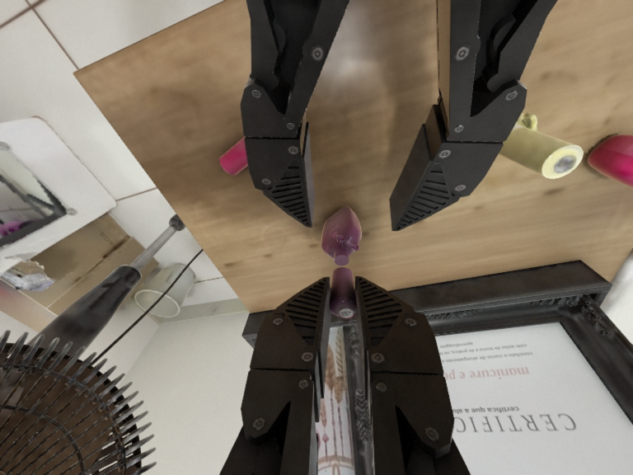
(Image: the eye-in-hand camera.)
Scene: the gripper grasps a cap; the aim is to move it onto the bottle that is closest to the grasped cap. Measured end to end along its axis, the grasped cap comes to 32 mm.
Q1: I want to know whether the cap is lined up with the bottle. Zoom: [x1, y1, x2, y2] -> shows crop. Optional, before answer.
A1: [280, 220, 390, 330]
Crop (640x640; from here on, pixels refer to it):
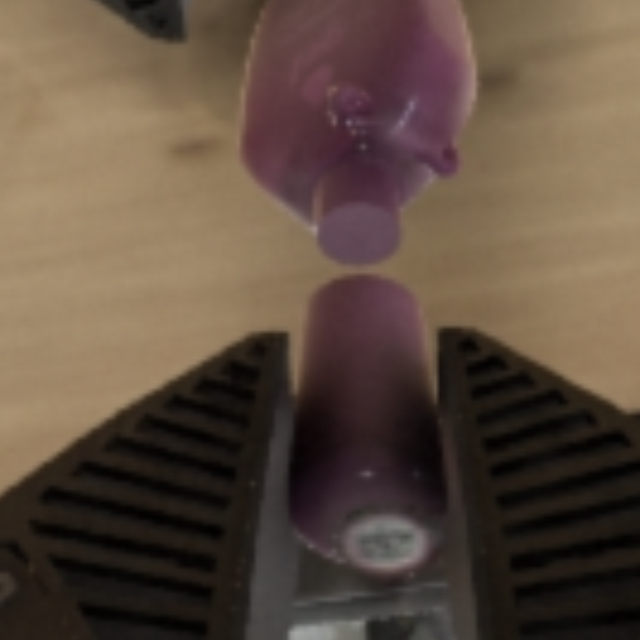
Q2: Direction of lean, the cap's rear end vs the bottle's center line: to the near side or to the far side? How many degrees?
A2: Near side, 4 deg
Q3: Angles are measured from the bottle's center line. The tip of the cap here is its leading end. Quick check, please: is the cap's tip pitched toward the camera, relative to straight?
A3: No
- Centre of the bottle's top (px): (358, 235)
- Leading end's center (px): (363, 318)
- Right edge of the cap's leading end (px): (424, 317)
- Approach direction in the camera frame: [0.06, -0.59, 0.80]
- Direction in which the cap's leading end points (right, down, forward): [0.08, -0.53, 0.84]
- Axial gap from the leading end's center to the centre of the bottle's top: 15.1 mm
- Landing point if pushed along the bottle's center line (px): (359, 236)
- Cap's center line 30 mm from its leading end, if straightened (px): (371, 521)
